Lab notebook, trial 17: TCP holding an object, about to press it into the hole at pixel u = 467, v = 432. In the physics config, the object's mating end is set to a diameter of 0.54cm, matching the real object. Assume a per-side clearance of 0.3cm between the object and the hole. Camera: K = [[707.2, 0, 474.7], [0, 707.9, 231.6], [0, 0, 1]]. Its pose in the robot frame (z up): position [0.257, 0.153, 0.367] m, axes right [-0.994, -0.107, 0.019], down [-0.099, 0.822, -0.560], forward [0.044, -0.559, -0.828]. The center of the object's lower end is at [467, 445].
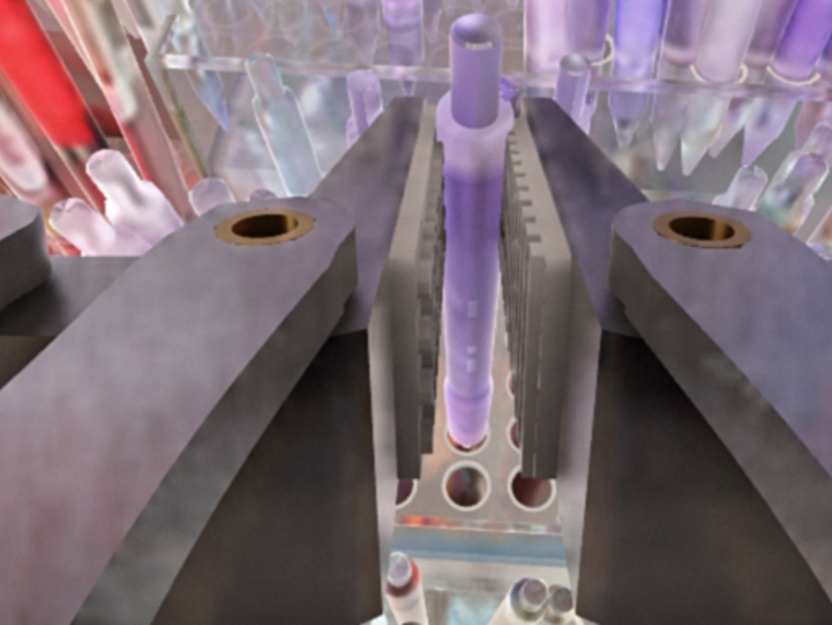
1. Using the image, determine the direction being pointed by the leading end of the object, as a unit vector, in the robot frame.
[0.00, 0.01, -1.00]

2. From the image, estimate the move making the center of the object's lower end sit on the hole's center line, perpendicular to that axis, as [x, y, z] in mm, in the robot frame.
[0.6, -5.4, 0.0]

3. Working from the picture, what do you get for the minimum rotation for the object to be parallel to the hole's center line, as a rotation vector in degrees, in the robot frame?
[0, 0, 0]

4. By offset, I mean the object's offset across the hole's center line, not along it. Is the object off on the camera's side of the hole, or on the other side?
the camera's side

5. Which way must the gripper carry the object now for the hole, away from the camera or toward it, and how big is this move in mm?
Away from the camera, 5.5 mm.

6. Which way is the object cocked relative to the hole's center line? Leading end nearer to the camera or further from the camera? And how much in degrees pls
0 degrees
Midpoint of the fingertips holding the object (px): [472, 180]
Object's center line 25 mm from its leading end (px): [467, 414]
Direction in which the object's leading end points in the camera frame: [-0.02, 0.56, 0.83]
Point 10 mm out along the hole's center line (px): [467, 420]
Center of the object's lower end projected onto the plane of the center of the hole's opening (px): [467, 450]
